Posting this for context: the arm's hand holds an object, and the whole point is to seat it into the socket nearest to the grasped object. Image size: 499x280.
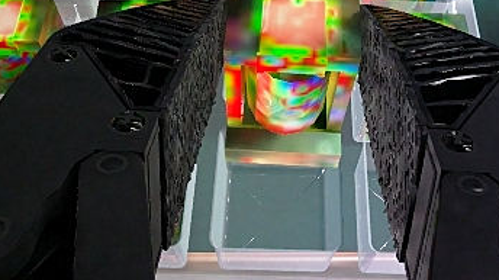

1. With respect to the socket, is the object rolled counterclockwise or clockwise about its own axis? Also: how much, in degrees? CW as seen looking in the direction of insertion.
clockwise, 1°
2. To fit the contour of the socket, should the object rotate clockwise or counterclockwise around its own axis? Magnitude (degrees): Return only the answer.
counterclockwise, 1°
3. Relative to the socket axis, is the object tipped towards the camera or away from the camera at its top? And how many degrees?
0°
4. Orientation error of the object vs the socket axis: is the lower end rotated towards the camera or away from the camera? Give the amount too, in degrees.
0°
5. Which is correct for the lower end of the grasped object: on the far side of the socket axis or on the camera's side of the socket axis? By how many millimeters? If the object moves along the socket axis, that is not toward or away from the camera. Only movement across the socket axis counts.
far side, 15 mm
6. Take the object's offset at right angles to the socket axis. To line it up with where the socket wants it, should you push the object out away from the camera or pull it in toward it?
Pull in
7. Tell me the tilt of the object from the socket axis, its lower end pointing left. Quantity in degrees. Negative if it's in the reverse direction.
0
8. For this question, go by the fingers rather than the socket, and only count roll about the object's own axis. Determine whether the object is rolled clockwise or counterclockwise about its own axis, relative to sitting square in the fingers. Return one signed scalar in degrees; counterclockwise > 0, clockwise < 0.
0
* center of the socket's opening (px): (278, 184)
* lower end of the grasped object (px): (283, 116)
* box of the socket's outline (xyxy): [208, 124, 343, 252]
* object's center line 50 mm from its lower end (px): (293, 24)
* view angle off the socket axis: 20°
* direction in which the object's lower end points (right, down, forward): [-0.07, 0.58, 0.81]
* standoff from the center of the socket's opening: 19 mm
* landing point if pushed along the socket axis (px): (280, 141)
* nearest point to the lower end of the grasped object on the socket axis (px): (281, 162)
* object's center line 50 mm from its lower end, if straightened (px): (293, 24)
